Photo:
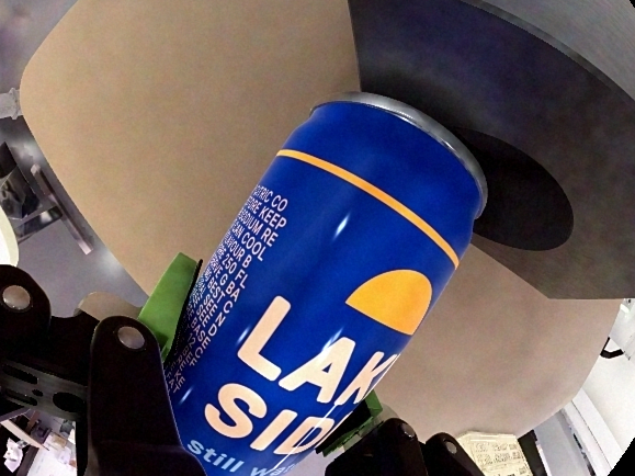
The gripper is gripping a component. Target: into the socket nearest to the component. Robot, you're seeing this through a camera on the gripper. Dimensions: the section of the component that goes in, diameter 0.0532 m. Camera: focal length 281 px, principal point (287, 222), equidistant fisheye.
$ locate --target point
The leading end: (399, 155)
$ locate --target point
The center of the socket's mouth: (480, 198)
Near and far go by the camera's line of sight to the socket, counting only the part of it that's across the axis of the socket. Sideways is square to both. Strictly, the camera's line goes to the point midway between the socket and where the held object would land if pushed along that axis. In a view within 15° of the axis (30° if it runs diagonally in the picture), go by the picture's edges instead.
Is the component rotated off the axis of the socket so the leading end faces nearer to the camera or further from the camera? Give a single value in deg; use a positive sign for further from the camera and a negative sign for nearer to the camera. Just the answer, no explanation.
-3
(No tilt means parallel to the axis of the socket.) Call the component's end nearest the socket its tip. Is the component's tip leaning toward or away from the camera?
It's leaning toward the camera.
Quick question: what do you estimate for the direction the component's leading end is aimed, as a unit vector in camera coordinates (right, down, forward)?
[0.54, -0.84, -0.02]
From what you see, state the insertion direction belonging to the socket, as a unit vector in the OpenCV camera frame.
[0.55, -0.84, 0.03]
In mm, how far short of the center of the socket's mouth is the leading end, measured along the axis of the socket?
2.4 mm
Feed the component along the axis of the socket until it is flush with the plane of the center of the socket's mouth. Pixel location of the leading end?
(403, 148)
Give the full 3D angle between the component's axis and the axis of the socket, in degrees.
3°
